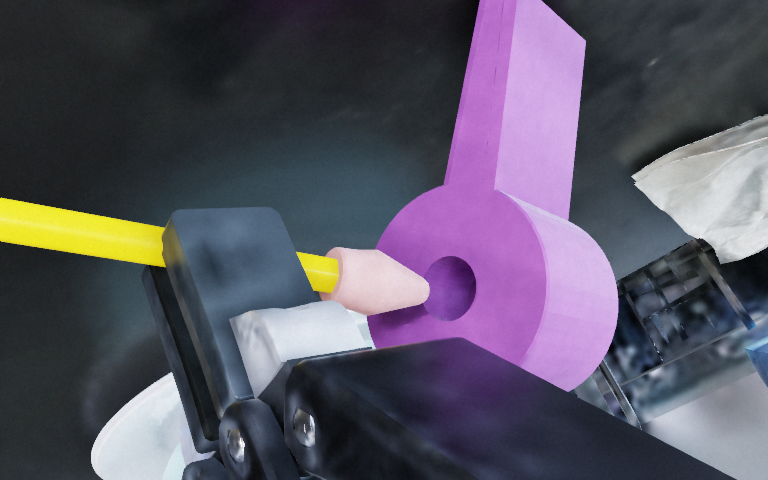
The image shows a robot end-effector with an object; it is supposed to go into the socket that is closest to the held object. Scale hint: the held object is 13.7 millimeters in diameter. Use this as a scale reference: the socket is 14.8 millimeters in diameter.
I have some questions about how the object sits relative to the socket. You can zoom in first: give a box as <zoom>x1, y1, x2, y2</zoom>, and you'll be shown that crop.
<zoom>280, 120, 570, 410</zoom>
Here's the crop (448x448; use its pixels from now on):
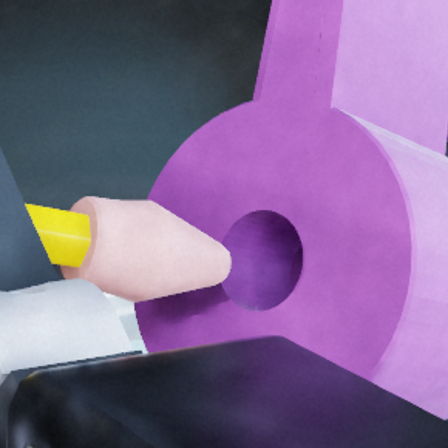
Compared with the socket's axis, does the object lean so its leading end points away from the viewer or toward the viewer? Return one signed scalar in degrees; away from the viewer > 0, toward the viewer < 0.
-21
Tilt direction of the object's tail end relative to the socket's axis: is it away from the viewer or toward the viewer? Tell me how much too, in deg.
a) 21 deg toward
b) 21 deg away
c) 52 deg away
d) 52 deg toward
b
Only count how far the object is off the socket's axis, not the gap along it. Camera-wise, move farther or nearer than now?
Farther
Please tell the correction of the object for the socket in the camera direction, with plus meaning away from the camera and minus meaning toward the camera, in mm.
+0.6 mm
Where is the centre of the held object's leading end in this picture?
[221, 264]
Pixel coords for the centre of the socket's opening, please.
[259, 260]
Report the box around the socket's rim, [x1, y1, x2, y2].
[218, 210, 303, 311]
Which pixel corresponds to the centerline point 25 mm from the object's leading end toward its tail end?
[58, 237]
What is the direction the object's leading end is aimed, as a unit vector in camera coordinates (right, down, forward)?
[0.86, 0.17, 0.48]
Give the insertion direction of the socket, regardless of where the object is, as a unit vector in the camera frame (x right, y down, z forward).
[0.62, 0.17, 0.77]
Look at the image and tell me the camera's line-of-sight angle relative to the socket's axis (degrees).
34 deg
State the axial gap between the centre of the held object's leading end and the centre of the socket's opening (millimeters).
9.9 mm
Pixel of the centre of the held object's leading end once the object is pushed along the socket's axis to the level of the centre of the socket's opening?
[260, 272]
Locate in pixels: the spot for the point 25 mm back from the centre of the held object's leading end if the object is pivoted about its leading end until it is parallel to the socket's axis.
[102, 240]
